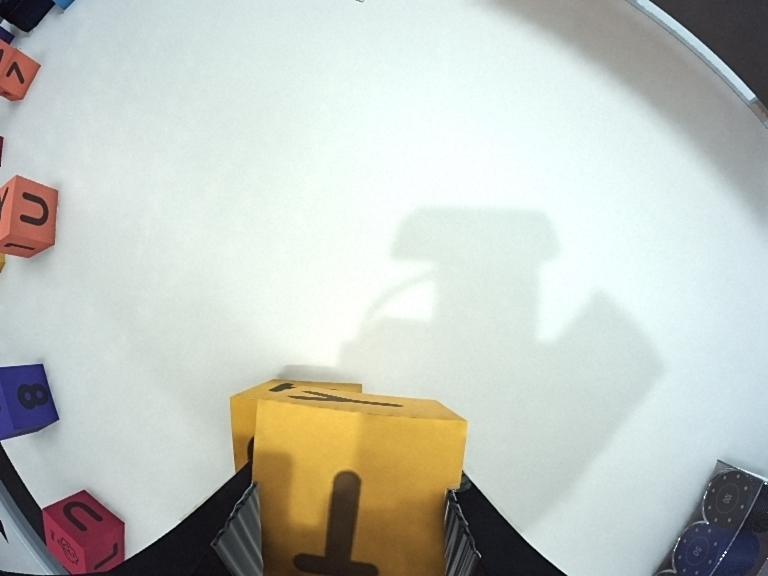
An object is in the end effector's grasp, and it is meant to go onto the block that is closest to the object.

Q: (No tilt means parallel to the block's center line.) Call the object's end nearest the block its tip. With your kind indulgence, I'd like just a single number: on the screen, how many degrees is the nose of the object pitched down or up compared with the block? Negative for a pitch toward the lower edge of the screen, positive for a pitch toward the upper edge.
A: -7.0°
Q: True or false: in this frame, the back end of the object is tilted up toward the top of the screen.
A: True
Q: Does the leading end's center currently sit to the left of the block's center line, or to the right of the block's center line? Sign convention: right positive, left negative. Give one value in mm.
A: +33.2
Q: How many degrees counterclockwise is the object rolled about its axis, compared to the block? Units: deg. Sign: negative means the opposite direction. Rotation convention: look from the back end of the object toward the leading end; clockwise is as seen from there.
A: -5.2
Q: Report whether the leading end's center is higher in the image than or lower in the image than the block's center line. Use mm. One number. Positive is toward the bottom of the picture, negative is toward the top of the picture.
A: -6.8
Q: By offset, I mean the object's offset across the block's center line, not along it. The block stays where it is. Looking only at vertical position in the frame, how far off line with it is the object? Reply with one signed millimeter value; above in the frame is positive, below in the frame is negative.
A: +6.8 mm
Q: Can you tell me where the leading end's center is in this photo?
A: (362, 459)
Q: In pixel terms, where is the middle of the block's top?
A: (285, 458)
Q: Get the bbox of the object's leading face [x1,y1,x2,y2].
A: [291, 385, 436, 523]
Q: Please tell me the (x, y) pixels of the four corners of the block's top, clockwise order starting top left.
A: (228, 395), (343, 405), (346, 516), (237, 500)
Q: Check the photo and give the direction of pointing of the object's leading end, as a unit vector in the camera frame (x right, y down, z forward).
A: [-0.01, 0.20, 0.98]
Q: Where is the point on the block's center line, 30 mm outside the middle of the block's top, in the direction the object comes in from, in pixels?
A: (256, 488)
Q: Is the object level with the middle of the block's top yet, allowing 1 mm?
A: no
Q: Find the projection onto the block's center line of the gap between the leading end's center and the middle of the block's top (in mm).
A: 9.8 mm
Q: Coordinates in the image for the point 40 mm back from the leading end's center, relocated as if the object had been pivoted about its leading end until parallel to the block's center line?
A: (339, 513)
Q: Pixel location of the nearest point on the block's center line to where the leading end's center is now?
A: (277, 467)
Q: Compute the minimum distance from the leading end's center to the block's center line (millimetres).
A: 33.9 mm
